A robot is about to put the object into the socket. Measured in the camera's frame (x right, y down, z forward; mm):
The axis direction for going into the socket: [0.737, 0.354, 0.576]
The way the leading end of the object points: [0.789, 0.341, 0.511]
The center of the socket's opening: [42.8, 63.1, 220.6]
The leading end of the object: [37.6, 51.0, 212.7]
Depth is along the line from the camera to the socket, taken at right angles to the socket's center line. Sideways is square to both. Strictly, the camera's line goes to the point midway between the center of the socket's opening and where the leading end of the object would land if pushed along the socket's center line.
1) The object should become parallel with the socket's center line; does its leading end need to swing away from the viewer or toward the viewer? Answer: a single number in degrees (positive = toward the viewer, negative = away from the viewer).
-5

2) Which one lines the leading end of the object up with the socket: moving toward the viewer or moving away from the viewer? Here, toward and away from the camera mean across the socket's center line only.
away

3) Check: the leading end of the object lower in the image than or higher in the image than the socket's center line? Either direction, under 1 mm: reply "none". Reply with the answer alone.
higher
